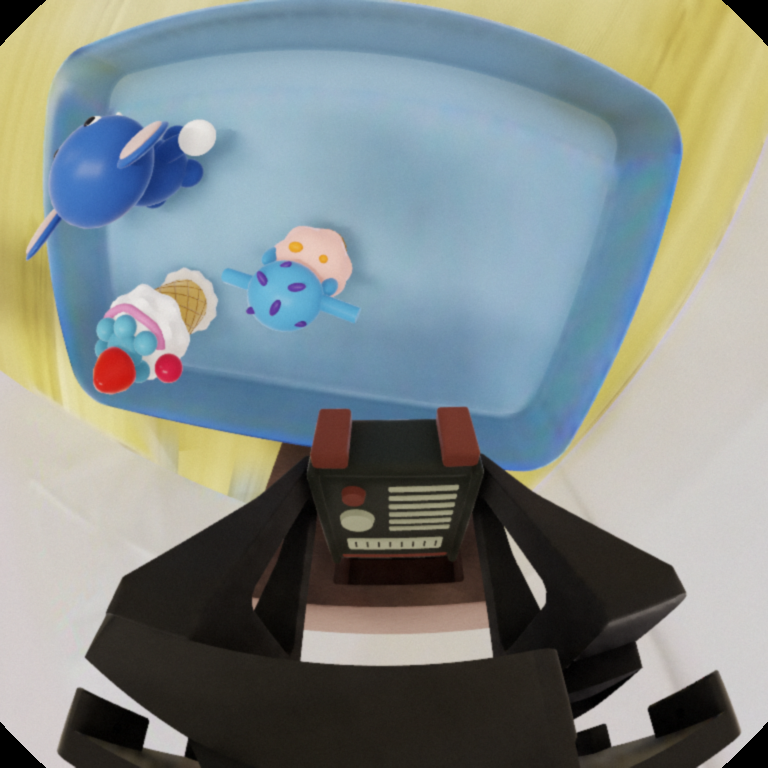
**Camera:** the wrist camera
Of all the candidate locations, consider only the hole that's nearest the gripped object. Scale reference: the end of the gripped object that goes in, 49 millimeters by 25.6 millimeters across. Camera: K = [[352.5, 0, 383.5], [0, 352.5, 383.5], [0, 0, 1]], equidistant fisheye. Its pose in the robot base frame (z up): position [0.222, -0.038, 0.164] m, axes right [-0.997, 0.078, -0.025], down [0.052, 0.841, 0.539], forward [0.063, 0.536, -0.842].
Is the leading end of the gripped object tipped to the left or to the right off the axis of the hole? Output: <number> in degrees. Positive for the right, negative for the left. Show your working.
Leading end at (394, 538)
50 mm back along its center line: (394, 461)
If it were straight, that would be at (385, 454)
The difference has a component of 8.8 px to the right
At about 3.21 px/mm, that's 8.8 / 3.21 = 2.7 mm
Its tail end leans asin(2.7 / 50) = 3° that way, so its leading end points to the left
Final answer: -3

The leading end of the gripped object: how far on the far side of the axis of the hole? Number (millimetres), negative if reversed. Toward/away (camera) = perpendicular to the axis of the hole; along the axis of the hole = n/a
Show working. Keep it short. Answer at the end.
Leading end at (394, 538), hole at (398, 554)
Gap along the axis ≈ 4.0 mm
Pushed straight in, it lands at (394, 543)
Its miss has a component of 11.6 px further from the camera
Scale that way ≈ 1.98 px/mm
Offset = 11.6 / 1.98 = 5.9 mm
Final answer: +5.9

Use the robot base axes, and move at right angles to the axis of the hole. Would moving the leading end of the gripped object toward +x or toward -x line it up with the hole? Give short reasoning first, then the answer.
Move to the right ≈ 1.0 mm, along [-1.00, 0.00, -0.09]
Move further from the camera ≈ -5.8 mm, along [0.09, 0.00, -1.00]
x: 1.0 × -1.0 + -5.8 × 0.09 = -1.5 mm
Final answer: -x

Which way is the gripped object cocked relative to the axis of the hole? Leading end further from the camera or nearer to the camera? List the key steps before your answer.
Leading end at (394, 538)
50 mm back along its center line: (394, 461)
If it were straight, that would be at (385, 454)
The difference has a component of 8.0 px nearer to the camera
At about 2.23 px/mm, that's 8.0 / 2.23 = 3.6 mm
Its tail end leans asin(3.6 / 50) = 4° that way, so its leading end points further from the camera
Final answer: Further

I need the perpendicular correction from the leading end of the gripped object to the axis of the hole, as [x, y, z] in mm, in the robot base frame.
[-1.5, 0.0, 5.7]

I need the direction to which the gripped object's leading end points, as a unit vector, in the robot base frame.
[0.06, 1.00, -0.07]

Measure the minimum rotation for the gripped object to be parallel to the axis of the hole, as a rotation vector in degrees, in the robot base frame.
[4, 0, 4]
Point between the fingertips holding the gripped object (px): (394, 469)
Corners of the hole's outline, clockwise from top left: (340, 527), (457, 524), (464, 581), (332, 584)
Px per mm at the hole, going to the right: 2.4
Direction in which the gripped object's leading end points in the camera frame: [0.02, 0.80, 0.59]
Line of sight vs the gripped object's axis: 28°
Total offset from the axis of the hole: 5.9 mm
